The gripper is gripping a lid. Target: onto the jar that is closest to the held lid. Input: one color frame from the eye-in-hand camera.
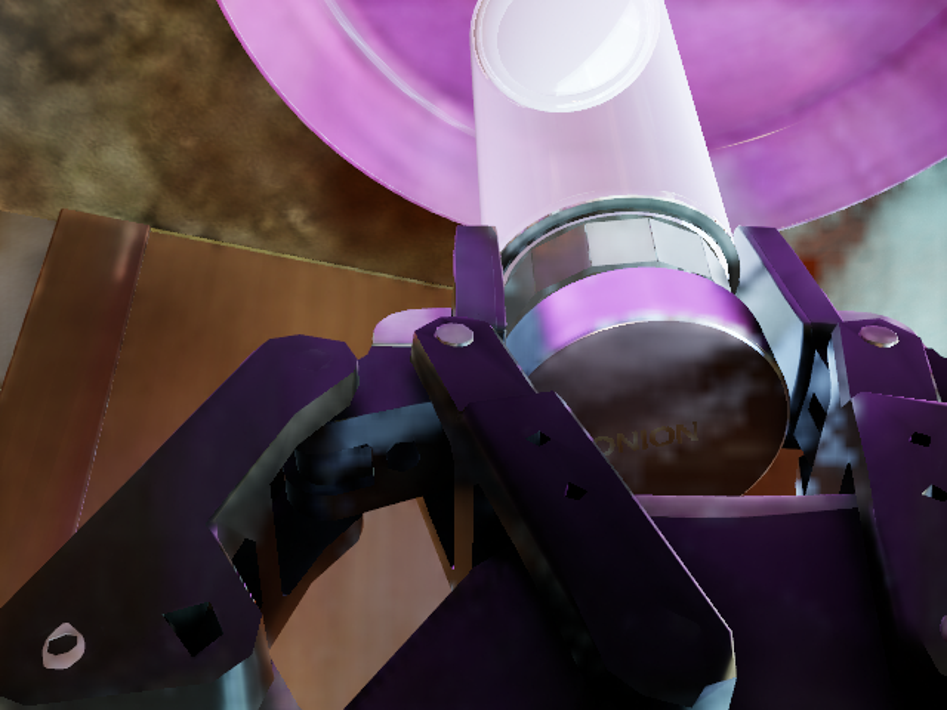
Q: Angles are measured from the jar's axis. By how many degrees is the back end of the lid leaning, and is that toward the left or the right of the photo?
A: 3°, toward the right.

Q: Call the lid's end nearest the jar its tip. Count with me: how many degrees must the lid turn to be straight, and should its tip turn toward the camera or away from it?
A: 14 degrees, toward the camera.
